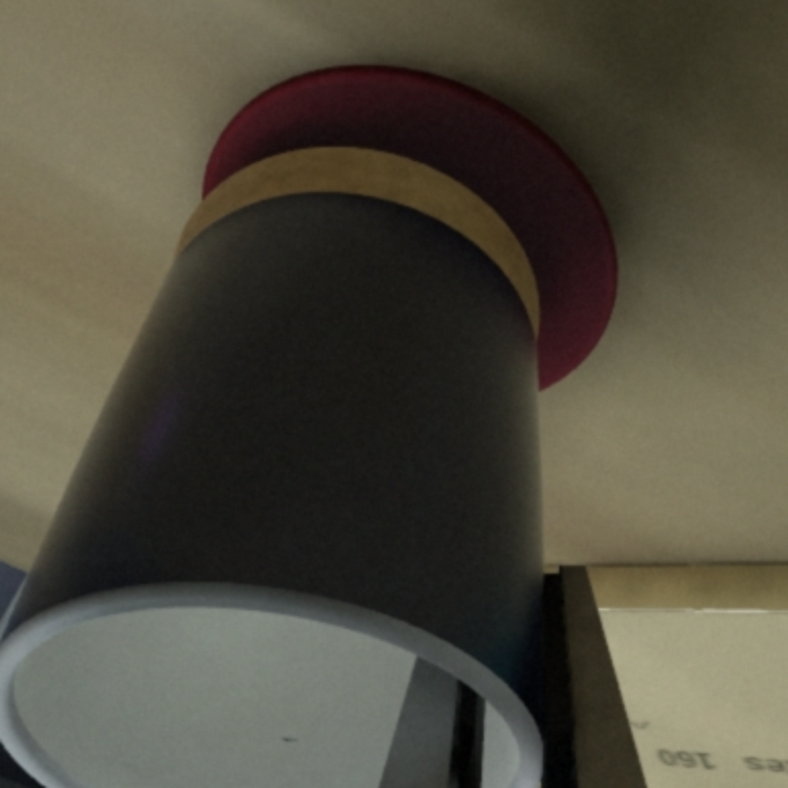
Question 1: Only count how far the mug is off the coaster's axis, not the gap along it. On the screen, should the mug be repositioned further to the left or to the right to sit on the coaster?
It should be repositioned further to the right.
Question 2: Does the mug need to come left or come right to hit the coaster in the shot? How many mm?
Right, 5.5 mm
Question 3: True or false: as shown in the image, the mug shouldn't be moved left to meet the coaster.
True
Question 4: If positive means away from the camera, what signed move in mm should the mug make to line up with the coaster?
-5.8 mm
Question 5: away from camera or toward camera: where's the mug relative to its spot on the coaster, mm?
away from camera, 5.8 mm
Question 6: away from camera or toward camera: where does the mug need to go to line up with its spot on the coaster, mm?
toward camera, 5.8 mm
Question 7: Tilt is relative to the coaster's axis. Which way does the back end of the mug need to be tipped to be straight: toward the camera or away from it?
The back end needs to be tipped away from the camera.
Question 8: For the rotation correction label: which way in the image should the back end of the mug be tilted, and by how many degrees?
Left, 7°
